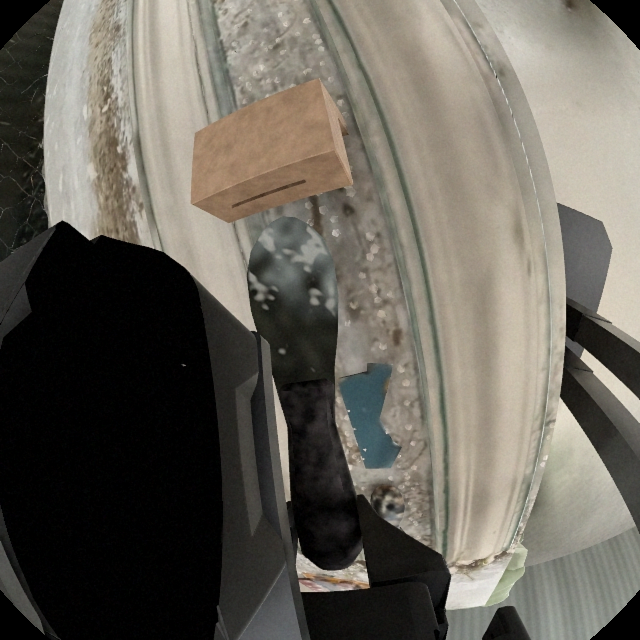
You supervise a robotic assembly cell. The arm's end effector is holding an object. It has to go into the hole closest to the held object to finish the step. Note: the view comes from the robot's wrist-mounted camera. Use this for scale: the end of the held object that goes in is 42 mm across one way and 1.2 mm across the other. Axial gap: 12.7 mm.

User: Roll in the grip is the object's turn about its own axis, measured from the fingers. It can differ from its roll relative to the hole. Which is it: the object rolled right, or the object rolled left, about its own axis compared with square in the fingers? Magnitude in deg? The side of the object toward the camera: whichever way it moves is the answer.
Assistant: 1° right
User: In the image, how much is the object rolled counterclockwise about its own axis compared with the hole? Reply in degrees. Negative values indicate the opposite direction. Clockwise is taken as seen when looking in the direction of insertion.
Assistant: -15
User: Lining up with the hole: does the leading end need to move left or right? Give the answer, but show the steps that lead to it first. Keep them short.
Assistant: Leading end at [283, 216], hole at [265, 194]
Gap along the axis ≈ 12.7 mm
Pushed straight in, it lands at [280, 194]
Its miss has a component of 15.5 px right
Scale that way ≈ 1.97 px/mm
Offset = 15.5 / 1.97 = 7.9 mm
Answer: left
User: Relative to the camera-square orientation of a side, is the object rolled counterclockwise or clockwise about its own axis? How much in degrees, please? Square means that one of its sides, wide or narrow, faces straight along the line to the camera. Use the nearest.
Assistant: 8° counterclockwise
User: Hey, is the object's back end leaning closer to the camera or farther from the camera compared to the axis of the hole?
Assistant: closer
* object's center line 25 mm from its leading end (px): [288, 262]
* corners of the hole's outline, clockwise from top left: [228, 206], [304, 179], [306, 182], [231, 208]
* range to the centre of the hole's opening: 15.1 cm
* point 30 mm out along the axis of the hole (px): [270, 248]
